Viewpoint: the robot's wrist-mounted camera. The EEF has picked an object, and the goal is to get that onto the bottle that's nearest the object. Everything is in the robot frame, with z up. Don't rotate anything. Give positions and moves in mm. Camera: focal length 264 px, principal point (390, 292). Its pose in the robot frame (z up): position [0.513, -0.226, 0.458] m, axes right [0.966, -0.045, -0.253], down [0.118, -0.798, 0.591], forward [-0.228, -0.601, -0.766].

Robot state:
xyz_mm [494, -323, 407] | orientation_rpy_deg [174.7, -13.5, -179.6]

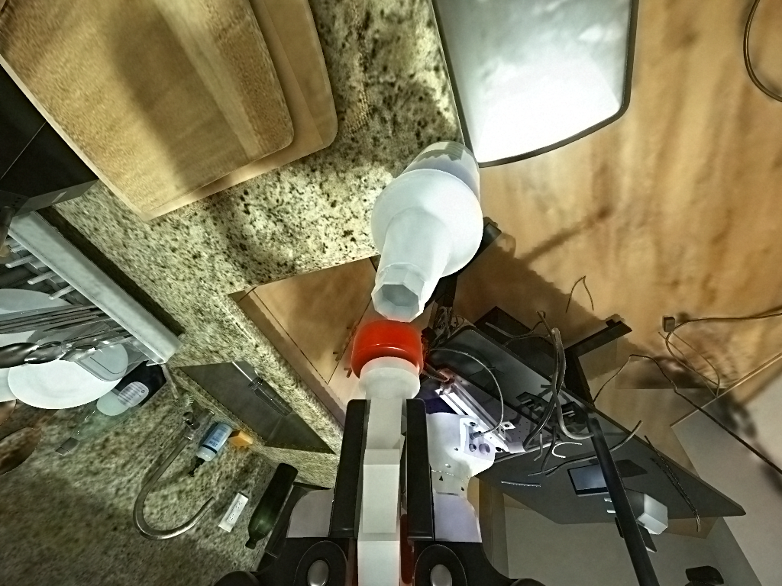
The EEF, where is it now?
[494, -323, 407]
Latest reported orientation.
[174.7, -13.5, -179.6]
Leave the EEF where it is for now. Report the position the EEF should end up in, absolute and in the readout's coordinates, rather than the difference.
[494, -323, 407]
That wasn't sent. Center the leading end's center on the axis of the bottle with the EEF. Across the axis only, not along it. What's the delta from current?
[1, 14, 0]
